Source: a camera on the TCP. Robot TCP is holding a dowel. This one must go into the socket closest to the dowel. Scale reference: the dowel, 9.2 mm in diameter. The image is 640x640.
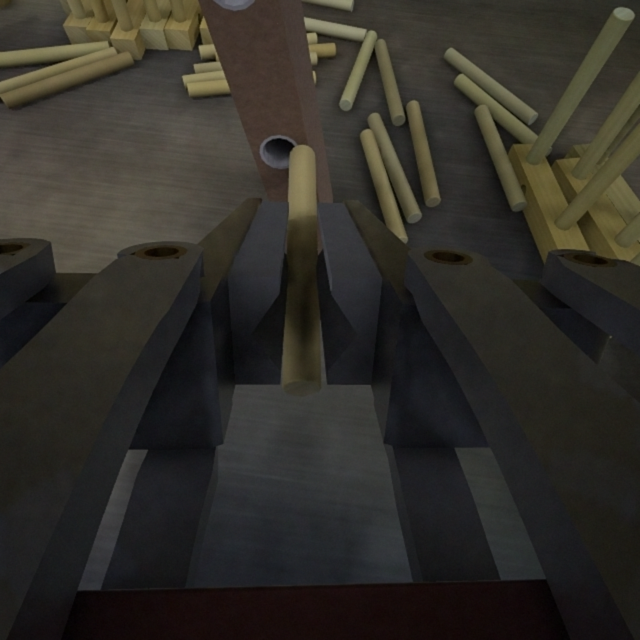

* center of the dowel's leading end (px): (302, 155)
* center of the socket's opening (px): (280, 152)
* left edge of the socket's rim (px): (262, 151)
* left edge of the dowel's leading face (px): (289, 155)
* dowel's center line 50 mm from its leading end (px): (302, 256)
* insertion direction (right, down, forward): [-0.01, -0.88, 0.47]
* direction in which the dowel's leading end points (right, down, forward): [-0.02, -0.82, 0.57]
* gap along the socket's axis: 2 mm
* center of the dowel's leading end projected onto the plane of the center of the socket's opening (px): (302, 152)
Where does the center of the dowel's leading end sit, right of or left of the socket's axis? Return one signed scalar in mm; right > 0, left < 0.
+8
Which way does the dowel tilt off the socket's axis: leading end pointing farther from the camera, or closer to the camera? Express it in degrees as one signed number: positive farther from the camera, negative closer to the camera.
+7
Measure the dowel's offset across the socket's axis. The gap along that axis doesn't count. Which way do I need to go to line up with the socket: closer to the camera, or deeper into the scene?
Deeper into the scene.
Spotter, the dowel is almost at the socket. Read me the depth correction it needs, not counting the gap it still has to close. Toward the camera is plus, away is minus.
-1 mm
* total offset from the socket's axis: 8 mm
